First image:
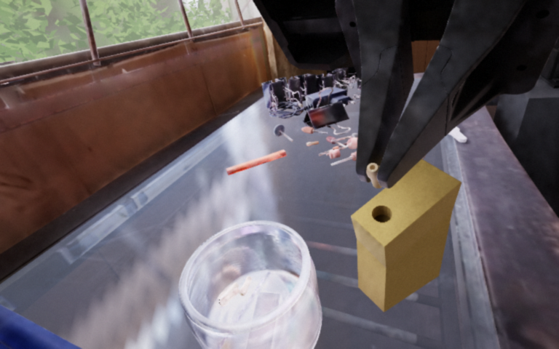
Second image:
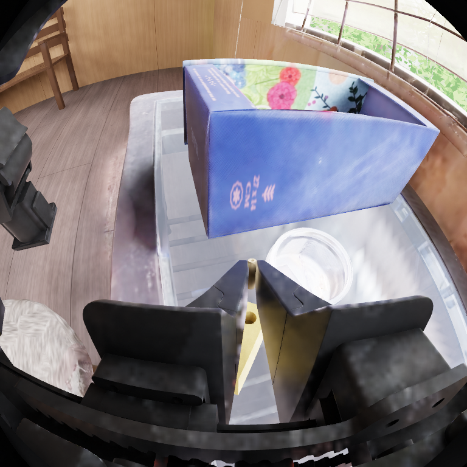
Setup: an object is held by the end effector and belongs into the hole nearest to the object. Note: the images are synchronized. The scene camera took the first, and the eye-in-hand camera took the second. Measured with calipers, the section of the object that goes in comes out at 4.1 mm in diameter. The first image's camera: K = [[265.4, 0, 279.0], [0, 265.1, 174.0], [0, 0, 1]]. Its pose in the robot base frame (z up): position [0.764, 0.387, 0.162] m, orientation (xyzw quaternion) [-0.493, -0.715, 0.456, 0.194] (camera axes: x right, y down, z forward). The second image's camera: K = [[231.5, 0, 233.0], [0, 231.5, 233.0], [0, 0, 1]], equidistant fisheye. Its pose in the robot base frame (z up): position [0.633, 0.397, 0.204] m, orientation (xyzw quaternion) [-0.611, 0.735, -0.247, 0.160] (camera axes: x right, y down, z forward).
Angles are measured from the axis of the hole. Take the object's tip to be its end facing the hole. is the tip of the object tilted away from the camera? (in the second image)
no
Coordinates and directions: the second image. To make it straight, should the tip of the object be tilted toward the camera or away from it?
The tip should be tilted 12° away from the camera.
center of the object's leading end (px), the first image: (378, 184)
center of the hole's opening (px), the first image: (381, 213)
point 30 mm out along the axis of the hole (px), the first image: (379, 177)
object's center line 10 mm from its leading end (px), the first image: (374, 173)
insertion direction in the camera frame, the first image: [0.32, 0.59, 0.74]
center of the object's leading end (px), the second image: (250, 287)
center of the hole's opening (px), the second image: (248, 317)
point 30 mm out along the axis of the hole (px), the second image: (250, 282)
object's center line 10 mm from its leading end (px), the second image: (251, 270)
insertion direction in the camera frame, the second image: [0.01, 0.82, 0.57]
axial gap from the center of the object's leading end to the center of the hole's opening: 25.9 mm
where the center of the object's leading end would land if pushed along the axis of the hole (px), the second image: (249, 316)
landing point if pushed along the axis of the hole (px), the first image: (380, 214)
